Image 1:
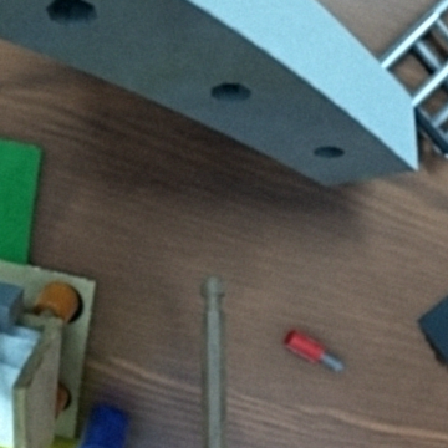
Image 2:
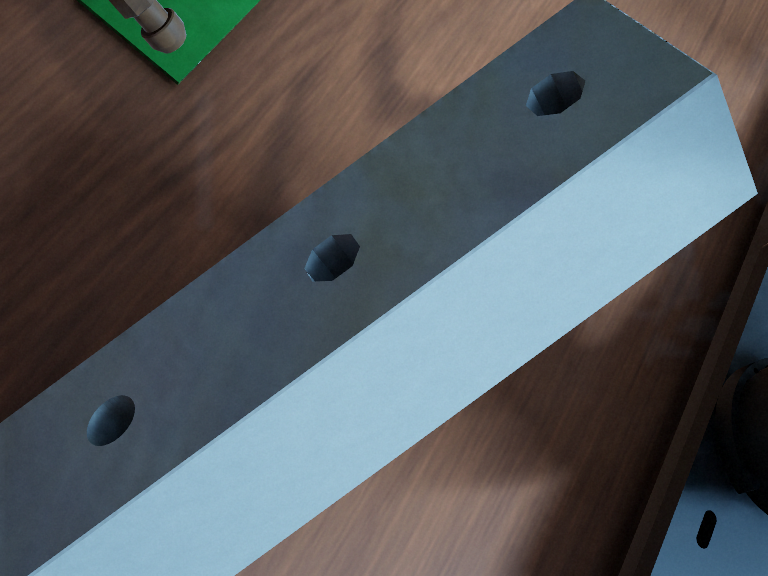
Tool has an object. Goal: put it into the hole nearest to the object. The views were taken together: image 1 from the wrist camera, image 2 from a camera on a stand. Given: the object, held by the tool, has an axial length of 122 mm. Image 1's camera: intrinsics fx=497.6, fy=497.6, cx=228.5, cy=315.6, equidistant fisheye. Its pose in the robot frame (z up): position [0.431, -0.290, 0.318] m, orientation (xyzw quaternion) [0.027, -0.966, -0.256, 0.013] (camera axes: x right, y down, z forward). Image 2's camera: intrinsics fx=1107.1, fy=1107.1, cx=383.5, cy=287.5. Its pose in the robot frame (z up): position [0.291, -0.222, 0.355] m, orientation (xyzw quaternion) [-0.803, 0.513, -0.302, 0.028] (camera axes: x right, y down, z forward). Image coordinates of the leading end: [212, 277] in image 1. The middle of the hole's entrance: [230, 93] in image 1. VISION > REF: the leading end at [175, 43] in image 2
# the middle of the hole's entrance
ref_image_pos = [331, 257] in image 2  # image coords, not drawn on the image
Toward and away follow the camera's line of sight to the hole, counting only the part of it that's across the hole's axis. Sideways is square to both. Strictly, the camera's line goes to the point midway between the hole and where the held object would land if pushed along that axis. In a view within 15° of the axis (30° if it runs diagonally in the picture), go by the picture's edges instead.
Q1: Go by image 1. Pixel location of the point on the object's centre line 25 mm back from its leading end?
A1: [213, 355]
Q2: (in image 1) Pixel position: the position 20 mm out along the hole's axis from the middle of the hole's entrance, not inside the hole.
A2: [228, 143]
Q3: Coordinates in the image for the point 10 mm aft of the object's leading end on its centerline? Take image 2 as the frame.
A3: [143, 7]
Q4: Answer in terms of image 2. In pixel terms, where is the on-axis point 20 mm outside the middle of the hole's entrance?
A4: [289, 203]
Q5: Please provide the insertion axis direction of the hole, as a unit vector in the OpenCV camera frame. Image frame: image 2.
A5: [0.45, 0.59, 0.67]
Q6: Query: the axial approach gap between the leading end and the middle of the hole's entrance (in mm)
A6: 66.1
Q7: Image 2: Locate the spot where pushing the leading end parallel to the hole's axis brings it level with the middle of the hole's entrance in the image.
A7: [334, 247]
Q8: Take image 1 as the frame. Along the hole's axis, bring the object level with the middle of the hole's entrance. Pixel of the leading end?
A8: [222, 93]
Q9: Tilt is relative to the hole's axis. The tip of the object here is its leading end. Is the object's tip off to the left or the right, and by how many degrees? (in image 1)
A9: The left, 3°
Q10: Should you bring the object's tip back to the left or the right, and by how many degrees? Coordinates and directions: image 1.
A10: The right, 3°
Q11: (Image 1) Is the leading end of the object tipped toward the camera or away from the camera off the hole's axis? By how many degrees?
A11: 1° toward
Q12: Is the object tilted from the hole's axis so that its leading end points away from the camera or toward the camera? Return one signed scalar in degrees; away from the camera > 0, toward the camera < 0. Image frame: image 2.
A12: 2
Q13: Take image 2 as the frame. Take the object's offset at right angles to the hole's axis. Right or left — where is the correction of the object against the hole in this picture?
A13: Left
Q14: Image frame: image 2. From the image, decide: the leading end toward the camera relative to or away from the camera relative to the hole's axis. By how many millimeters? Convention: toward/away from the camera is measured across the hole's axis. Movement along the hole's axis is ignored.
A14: 2.3 mm away
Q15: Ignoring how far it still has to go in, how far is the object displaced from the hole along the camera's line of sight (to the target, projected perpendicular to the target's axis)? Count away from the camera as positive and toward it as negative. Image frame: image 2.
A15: +2.3 mm
